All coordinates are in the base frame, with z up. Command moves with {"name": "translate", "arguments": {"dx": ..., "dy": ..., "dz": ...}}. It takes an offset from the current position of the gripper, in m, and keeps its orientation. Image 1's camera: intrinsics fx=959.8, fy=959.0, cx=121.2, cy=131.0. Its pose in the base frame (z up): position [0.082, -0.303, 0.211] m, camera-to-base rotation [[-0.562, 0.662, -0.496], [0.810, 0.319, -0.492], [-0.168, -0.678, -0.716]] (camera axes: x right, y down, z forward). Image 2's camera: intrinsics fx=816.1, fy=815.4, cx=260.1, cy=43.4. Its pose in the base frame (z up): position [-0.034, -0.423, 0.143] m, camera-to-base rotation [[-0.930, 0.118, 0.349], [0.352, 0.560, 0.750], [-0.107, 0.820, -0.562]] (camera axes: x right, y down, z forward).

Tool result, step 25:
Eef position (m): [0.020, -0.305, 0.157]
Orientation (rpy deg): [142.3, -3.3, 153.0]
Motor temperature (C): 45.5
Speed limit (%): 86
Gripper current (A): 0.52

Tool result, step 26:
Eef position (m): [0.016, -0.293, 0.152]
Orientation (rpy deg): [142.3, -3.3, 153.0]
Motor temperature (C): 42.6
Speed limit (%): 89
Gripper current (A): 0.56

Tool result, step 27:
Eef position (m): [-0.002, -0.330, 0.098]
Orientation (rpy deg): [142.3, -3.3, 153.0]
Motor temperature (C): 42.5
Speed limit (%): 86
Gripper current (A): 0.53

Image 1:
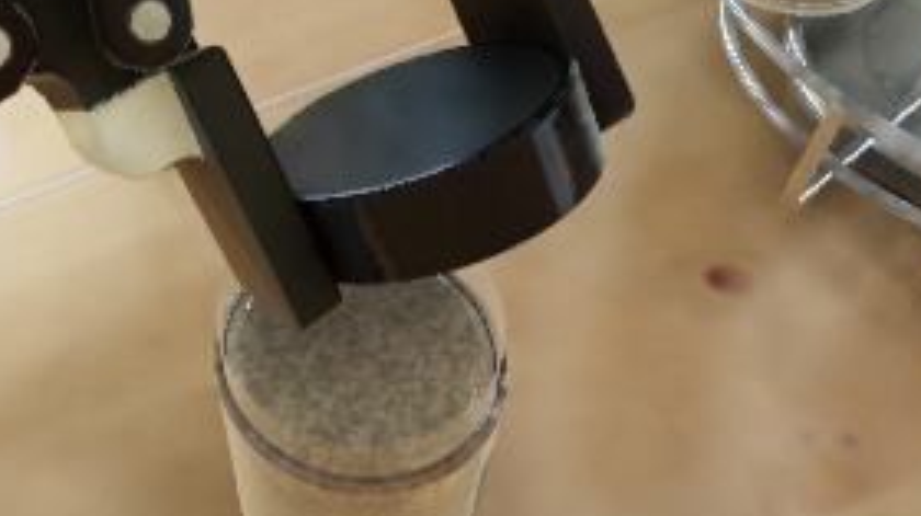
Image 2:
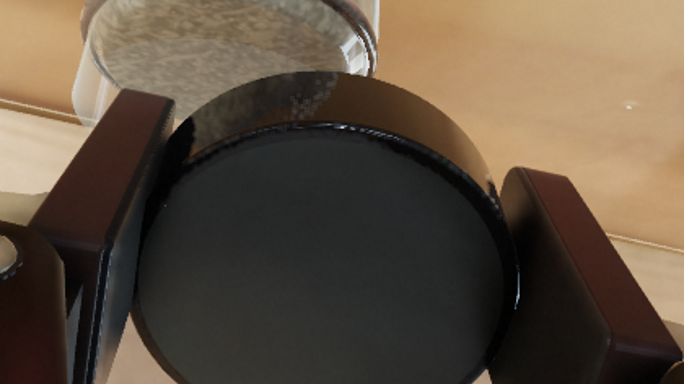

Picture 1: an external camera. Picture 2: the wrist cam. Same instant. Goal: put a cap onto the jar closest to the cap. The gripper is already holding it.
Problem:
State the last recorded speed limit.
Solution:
86%
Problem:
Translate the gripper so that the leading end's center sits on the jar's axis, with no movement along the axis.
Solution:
{"name": "translate", "arguments": {"dx": 0.014, "dy": -0.004, "dz": 0.000}}
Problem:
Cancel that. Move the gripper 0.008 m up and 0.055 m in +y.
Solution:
{"name": "translate", "arguments": {"dx": 0.000, "dy": 0.055, "dz": 0.008}}
